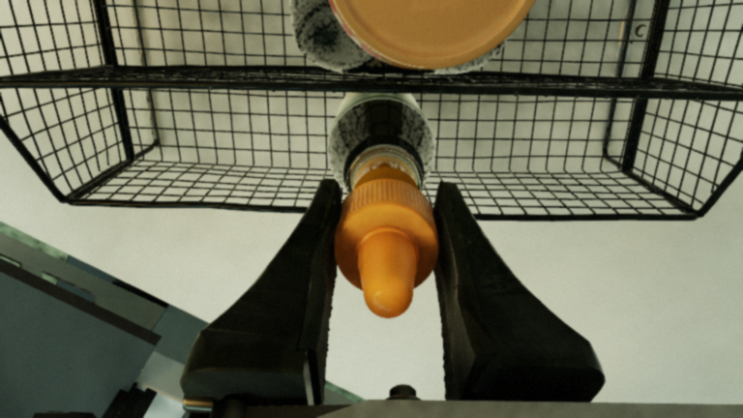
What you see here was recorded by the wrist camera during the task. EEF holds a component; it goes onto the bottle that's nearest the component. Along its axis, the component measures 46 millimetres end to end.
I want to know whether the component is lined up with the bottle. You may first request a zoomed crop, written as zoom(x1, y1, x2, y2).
zoom(250, 90, 510, 350)
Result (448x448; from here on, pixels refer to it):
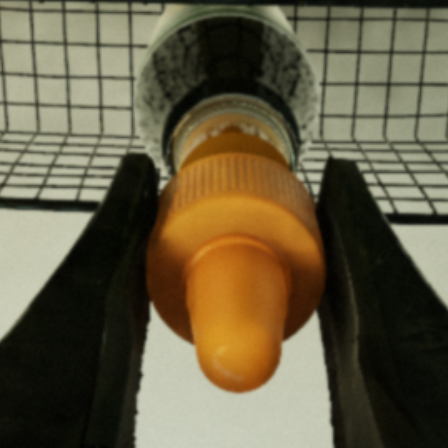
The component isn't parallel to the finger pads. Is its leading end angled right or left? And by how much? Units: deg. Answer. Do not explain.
0°
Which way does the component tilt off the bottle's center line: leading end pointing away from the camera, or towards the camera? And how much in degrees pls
0°
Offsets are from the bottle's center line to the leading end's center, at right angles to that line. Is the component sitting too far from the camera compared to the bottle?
No
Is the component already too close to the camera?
Yes
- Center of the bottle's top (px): (234, 188)
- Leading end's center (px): (234, 232)
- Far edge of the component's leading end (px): (240, 306)
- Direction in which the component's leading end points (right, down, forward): [0.01, -0.38, 0.93]
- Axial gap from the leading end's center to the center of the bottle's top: 26.6 mm
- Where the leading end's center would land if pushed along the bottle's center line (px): (230, 181)
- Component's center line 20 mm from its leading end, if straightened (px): (238, 281)
